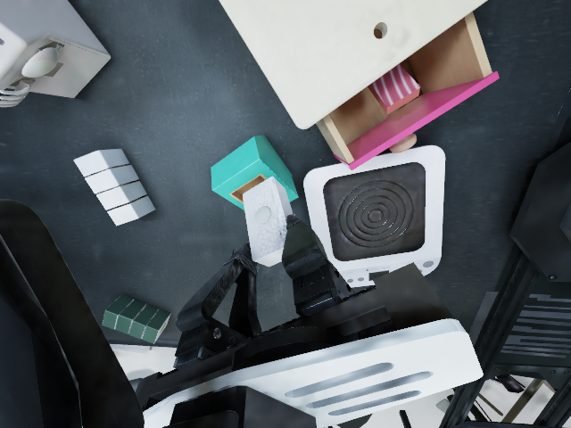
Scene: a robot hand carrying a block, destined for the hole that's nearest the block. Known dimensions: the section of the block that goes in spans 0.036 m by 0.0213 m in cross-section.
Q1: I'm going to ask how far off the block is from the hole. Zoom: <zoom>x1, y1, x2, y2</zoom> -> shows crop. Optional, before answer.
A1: <zoom>190, 120, 370, 300</zoom>
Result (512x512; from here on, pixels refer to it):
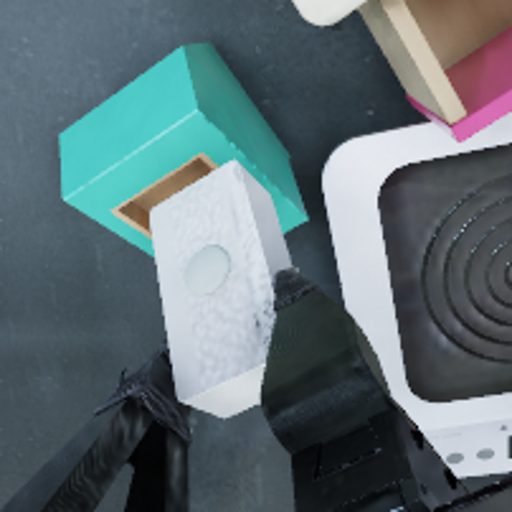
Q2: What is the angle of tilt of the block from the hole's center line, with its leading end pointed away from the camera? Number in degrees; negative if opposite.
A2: -1
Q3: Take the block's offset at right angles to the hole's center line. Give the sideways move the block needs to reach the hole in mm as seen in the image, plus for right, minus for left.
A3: -11 mm
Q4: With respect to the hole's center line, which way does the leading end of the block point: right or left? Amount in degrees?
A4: 0°
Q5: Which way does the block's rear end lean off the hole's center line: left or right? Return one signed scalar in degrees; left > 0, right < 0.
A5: 0
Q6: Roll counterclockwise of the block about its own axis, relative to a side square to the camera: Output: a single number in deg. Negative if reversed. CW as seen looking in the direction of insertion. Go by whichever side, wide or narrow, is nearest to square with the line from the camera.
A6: +26
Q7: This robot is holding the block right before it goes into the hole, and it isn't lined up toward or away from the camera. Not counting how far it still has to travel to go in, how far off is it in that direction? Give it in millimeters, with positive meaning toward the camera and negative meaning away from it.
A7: +9 mm
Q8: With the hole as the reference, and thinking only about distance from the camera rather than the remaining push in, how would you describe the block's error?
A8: Closer to the camera than the target
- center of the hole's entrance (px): (176, 199)
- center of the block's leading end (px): (209, 199)
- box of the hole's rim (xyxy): [116, 157, 235, 237]
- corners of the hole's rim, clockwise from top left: (116, 210), (199, 157), (235, 189), (157, 237)
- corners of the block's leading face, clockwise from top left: (148, 209), (235, 157), (268, 190), (186, 237)
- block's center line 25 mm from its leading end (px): (222, 258)
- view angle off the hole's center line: 48°
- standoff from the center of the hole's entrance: 11 mm
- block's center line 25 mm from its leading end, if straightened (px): (223, 258)
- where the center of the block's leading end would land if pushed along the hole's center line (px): (204, 177)
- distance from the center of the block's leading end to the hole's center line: 14 mm
